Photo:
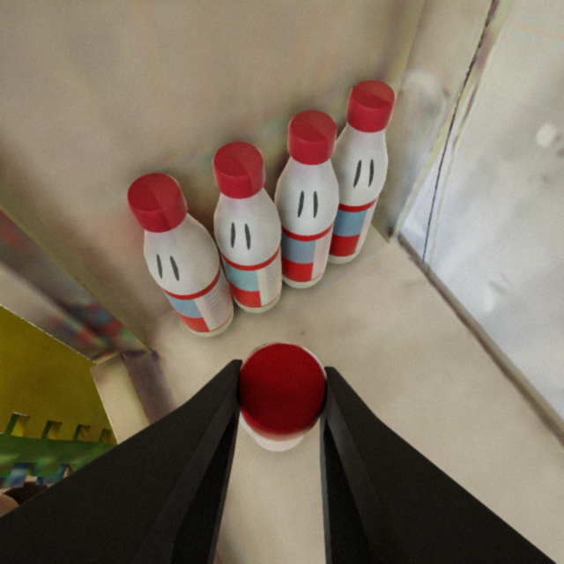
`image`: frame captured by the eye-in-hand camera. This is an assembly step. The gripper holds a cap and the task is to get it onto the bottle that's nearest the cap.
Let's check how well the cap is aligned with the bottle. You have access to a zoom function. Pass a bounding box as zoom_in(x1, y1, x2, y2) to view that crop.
zoom_in(150, 290, 380, 520)
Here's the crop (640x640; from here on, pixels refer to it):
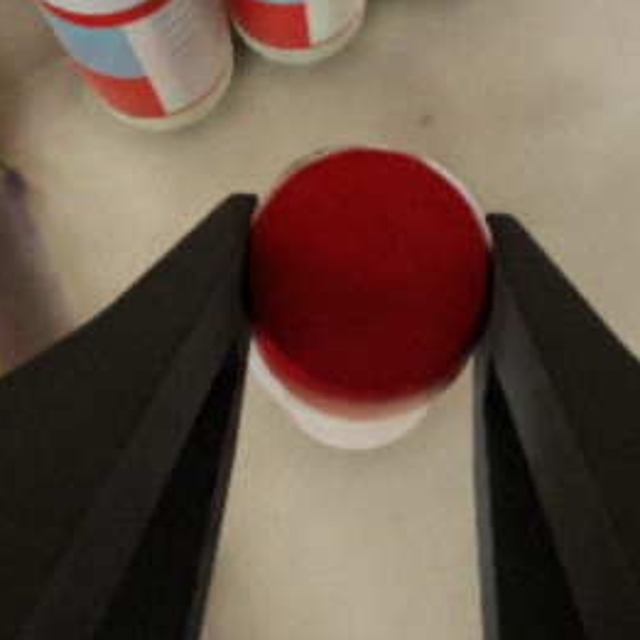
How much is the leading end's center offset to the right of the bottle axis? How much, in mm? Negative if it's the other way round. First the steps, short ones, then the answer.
Leading end at (366, 293), bottle at (342, 224)
Gap along the axis ≈ 22.4 mm
Pushed straight on, it lands at (367, 326)
Its miss has a component of 24.7 px to the right
Scale that way ≈ 7.88 px/mm
Offset = 24.7 / 7.88 = 3.1 mm
Final answer: 3.1
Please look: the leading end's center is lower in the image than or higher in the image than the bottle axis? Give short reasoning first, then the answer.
Leading end at (366, 293), bottle at (342, 224)
Gap along the axis ≈ 22.4 mm
Pushed straight on, it lands at (367, 326)
Its miss has a component of 101.7 px toward the bottom of the picture
Scale that way ≈ 8.02 px/mm
Offset = 101.7 / 8.02 = 12.7 mm
Final answer: lower
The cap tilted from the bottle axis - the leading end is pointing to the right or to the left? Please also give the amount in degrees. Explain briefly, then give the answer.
Leading end at (366, 293)
10 mm back along its center line: (367, 274)
If it were straight, that would be at (365, 274)
The difference has a component of 2.0 px to the right
At about 10.29 px/mm, that's 2.0 / 10.29 = 0.2 mm
Its rear end leans asin(0.2 / 10) = 1° that way, so its leading end points to the left
Final answer: left, 1°
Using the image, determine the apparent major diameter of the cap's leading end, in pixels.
245 px
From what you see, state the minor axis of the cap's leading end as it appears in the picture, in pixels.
237 px
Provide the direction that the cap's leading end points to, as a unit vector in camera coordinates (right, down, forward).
[-0.02, 0.45, 0.89]
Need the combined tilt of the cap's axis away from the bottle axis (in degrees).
1°
